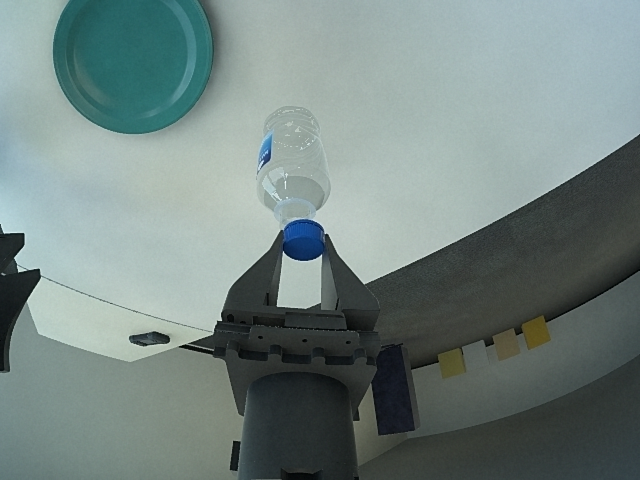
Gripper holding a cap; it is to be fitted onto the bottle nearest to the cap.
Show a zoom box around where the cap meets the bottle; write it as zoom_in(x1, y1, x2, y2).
zoom_in(260, 180, 360, 280)
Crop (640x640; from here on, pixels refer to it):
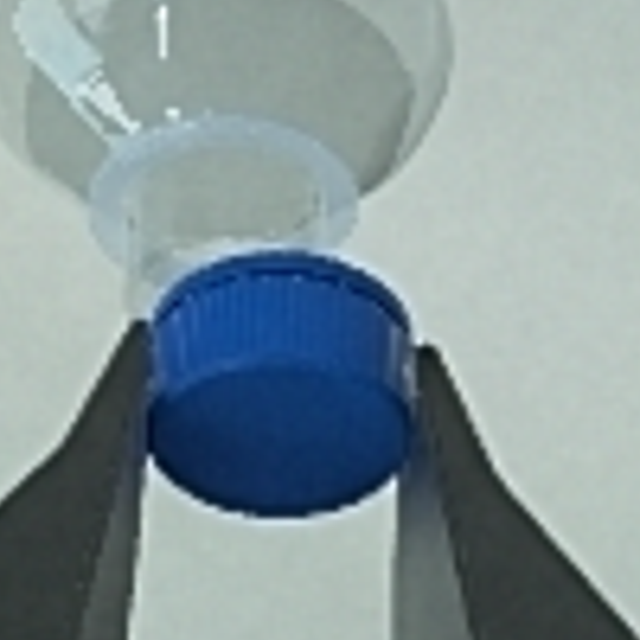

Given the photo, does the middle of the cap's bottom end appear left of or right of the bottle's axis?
right

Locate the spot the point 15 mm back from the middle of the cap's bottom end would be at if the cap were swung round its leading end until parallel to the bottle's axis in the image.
[289, 451]

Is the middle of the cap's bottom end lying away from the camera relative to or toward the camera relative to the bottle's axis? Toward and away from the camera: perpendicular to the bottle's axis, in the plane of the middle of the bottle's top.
away

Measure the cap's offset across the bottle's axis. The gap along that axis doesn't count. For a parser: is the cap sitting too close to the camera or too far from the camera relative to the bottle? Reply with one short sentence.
It is too far from the camera.

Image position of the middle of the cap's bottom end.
[280, 339]

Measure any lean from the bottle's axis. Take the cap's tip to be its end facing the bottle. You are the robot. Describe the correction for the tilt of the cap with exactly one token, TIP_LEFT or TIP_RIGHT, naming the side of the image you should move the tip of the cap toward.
TIP_LEFT

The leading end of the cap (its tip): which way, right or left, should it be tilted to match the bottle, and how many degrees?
Left, 4°

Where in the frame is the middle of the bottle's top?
[227, 296]

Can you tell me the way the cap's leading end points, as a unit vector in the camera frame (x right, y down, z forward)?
[-0.03, -0.78, 0.63]

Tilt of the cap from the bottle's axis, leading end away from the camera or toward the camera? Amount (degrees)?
away, 5°

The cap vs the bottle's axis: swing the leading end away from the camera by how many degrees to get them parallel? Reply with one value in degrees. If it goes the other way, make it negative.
-5

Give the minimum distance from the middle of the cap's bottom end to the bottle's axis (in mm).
6.5 mm
